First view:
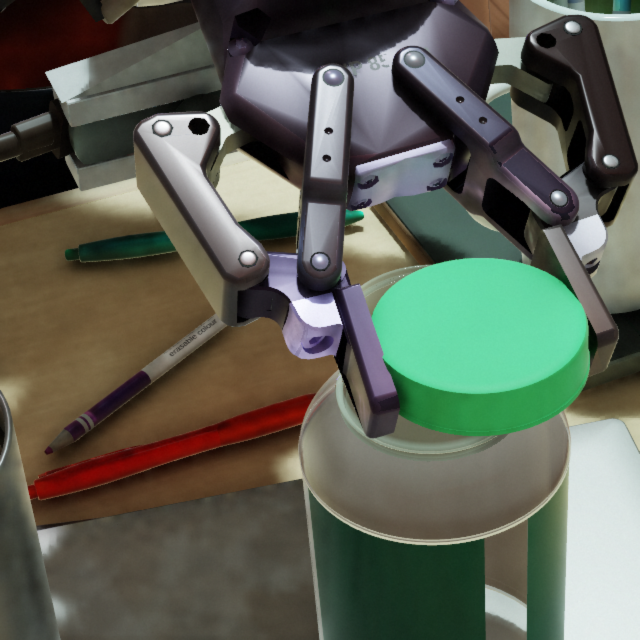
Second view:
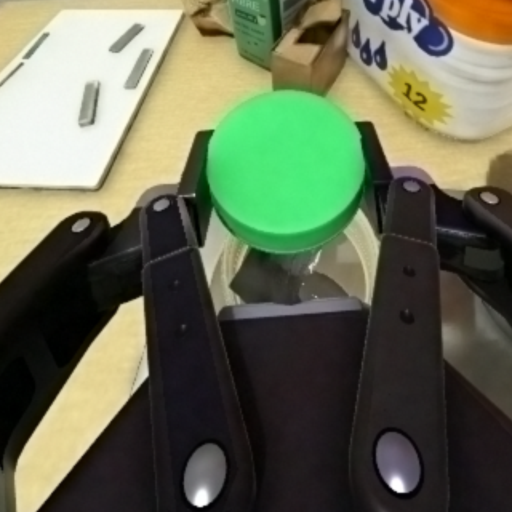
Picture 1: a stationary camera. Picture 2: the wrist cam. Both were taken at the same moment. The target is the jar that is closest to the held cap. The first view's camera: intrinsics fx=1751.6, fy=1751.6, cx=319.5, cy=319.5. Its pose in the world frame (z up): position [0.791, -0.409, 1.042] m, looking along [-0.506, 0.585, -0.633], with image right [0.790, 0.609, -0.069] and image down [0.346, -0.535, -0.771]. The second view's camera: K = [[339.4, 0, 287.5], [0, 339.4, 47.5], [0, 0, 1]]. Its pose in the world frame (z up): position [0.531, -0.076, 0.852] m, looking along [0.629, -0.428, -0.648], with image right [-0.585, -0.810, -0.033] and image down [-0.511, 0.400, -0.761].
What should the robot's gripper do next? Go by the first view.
Move the held cap 13 mm left and 24 mm away from the camera. Then guide it straight on.
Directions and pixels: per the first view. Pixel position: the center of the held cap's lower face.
(478, 361)
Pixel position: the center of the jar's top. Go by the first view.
(429, 319)
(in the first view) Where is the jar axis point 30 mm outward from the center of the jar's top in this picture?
(426, 234)
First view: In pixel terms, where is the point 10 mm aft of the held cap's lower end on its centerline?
(478, 332)
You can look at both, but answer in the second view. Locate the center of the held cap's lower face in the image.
(286, 168)
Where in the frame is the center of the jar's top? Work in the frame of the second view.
(301, 250)
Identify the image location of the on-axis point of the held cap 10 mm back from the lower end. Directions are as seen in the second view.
(285, 154)
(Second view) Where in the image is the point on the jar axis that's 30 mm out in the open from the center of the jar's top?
(300, 210)
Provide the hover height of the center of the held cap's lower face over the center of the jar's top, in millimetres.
5 mm
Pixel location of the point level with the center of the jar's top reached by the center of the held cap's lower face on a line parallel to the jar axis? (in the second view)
(287, 175)
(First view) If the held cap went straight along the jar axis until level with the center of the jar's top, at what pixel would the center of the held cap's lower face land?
(478, 375)
